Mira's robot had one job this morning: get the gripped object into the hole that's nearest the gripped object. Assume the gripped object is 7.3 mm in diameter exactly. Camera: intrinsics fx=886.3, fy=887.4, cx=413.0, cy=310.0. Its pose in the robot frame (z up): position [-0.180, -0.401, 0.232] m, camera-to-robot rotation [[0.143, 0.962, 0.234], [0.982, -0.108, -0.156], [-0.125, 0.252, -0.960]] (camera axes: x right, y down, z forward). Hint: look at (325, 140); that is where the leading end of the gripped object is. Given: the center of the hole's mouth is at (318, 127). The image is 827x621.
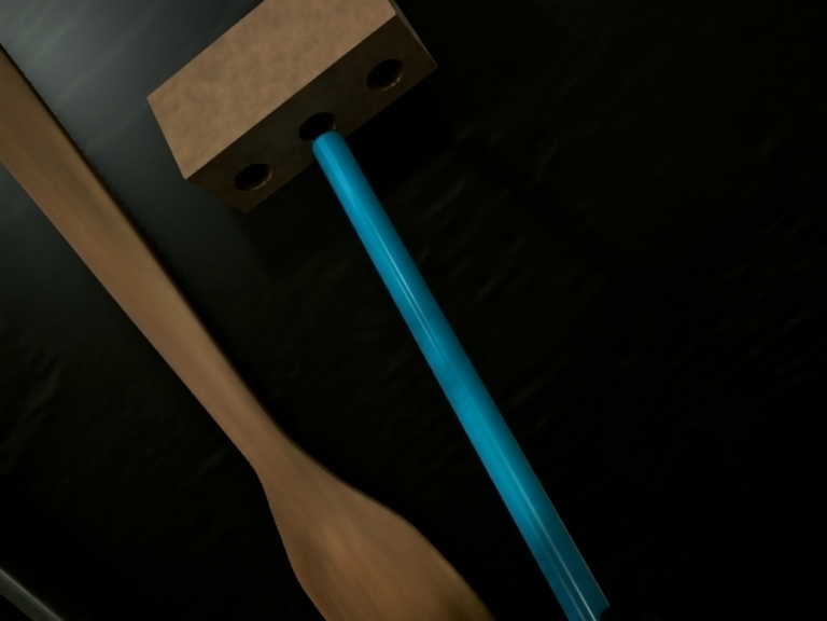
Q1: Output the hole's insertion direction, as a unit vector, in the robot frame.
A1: [-0.74, -0.41, -0.53]
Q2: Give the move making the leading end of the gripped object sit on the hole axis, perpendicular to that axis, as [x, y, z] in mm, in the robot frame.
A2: [-1.5, -0.1, 2.2]
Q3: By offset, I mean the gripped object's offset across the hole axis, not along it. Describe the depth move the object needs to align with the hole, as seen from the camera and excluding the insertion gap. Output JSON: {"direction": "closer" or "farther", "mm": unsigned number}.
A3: {"direction": "closer", "mm": 2.7}
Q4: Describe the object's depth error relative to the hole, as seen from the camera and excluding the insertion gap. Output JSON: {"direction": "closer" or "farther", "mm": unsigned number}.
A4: {"direction": "farther", "mm": 2.7}
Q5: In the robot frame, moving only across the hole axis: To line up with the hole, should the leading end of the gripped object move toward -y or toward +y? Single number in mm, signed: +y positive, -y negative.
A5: -0.1
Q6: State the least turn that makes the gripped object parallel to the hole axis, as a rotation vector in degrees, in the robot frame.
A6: [0, 0, 0]
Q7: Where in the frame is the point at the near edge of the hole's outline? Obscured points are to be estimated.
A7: (311, 116)
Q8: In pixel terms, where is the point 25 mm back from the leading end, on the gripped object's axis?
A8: (374, 228)
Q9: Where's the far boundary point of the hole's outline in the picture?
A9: (324, 138)
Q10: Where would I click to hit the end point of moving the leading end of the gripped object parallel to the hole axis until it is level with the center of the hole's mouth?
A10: (321, 133)
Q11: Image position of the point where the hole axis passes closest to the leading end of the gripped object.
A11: (322, 134)
